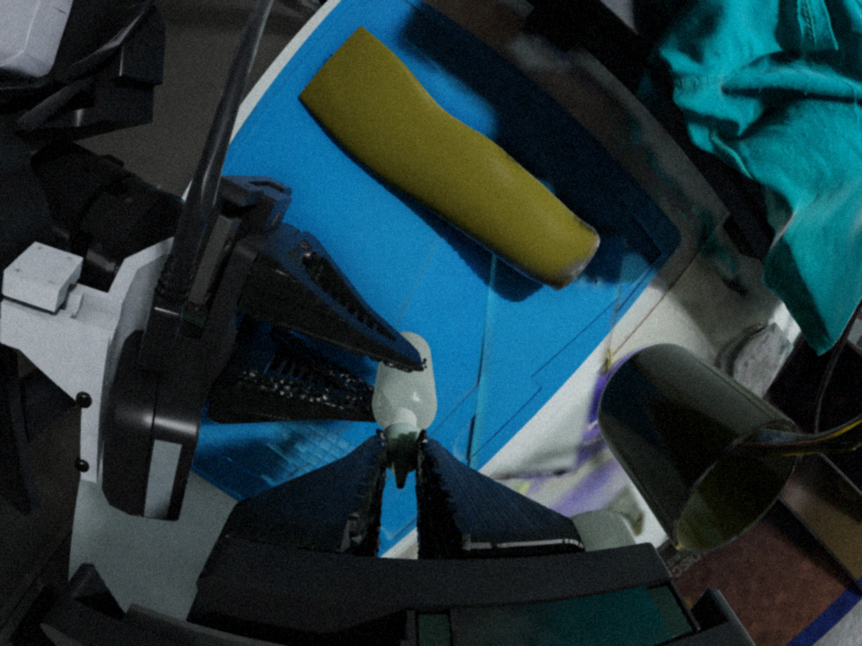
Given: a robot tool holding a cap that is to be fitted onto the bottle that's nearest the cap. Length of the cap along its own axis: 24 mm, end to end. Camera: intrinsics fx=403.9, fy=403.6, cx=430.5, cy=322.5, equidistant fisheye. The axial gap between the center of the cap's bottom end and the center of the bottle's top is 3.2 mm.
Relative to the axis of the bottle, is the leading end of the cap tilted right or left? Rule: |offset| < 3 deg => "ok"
ok
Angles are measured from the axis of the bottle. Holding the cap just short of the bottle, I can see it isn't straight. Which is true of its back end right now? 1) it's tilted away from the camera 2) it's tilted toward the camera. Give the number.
1
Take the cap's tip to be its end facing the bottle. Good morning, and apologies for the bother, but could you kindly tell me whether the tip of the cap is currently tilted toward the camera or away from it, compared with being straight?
Toward
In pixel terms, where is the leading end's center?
[402, 438]
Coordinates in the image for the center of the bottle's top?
[401, 433]
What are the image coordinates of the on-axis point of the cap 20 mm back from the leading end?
[400, 477]
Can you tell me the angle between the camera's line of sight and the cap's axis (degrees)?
40.6 deg
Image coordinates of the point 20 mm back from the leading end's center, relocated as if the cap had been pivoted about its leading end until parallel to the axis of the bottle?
[401, 473]
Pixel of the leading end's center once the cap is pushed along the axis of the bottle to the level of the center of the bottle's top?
[402, 433]
